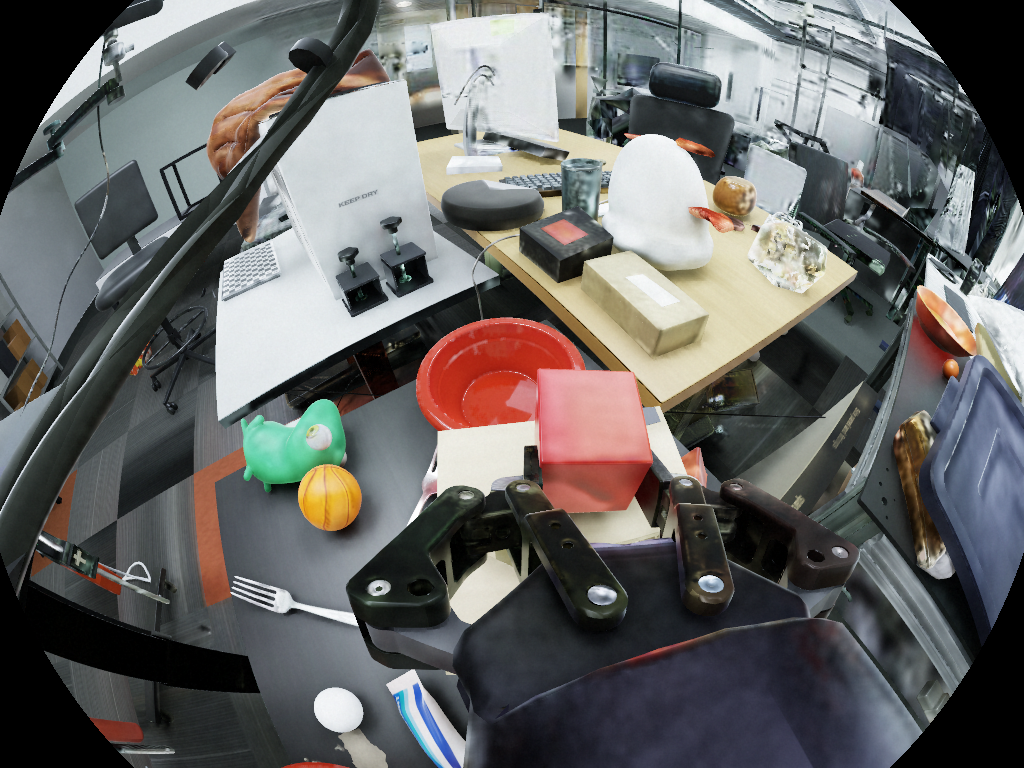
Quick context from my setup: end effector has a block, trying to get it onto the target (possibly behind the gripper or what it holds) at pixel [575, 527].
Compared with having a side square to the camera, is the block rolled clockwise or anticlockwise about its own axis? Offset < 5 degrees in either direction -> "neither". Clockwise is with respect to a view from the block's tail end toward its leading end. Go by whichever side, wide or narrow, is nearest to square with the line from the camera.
anticlockwise

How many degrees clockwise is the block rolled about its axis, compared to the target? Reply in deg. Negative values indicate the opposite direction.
+7.1

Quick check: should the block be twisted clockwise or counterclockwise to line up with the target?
counterclockwise

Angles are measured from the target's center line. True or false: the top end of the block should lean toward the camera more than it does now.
False

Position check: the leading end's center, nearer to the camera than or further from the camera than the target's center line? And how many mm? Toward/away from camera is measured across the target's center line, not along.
25.5 mm further

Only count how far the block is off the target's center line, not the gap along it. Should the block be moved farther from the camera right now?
No

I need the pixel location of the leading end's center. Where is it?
(578, 470)

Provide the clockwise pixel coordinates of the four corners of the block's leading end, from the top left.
(534, 432), (615, 429), (627, 510), (535, 514)

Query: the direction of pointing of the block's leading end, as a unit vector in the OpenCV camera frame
[0.05, 0.62, 0.78]

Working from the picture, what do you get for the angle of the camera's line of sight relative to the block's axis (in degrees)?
26.0

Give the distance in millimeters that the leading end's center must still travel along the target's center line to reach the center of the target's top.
14.4 mm

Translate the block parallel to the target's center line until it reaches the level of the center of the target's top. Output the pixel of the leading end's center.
(576, 482)
